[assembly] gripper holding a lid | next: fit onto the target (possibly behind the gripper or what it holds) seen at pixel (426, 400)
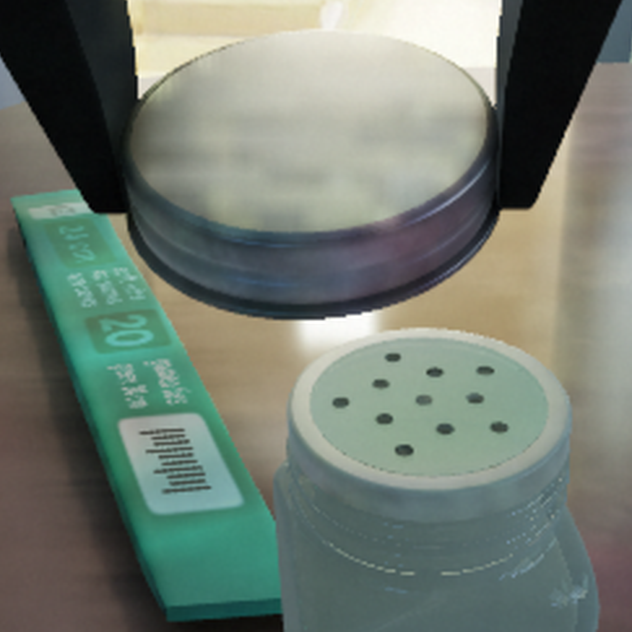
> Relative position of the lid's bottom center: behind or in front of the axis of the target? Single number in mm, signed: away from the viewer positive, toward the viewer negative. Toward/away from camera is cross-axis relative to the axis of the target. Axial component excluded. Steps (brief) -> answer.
Bottom at [314, 196], target at [426, 400]
Gap along the axis ≈ 31.9 mm
Pushed straight on, it lands at [322, 412]
Its miss has a component of 11.8 px toward the viewer
Scale that way ≈ 4.23 px/mm
Offset = 11.8 / 4.23 = 2.8 mm
Answer: -2.8
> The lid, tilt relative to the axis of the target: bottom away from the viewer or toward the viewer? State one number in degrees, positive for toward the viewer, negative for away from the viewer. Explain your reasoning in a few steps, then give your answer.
Bottom at [314, 196]
10 mm back along its center line: [309, 125]
If it were straight, that would be at [311, 116]
The difference has a component of 6.8 px toward the viewer
At about 3.24 px/mm, that's 6.8 / 3.24 = 2.1 mm
Its tail end leans asin(2.1 / 10) = 12° that way, so its bottom points away from the viewer
Answer: -12
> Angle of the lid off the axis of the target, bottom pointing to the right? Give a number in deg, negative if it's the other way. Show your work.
Bottom at [314, 196]
10 mm back along its center line: [309, 125]
If it were straight, that would be at [311, 116]
The difference has a component of 1.1 px to the left
At about 8.73 px/mm, that's 1.1 / 8.73 = 0.1 mm
Its tail end leans asin(0.1 / 10) = 1° that way, so its bottom points to the right
Answer: 1
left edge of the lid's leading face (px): [128, 200]
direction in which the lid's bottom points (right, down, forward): [0.04, 0.70, 0.72]
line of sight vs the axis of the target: 55 degrees
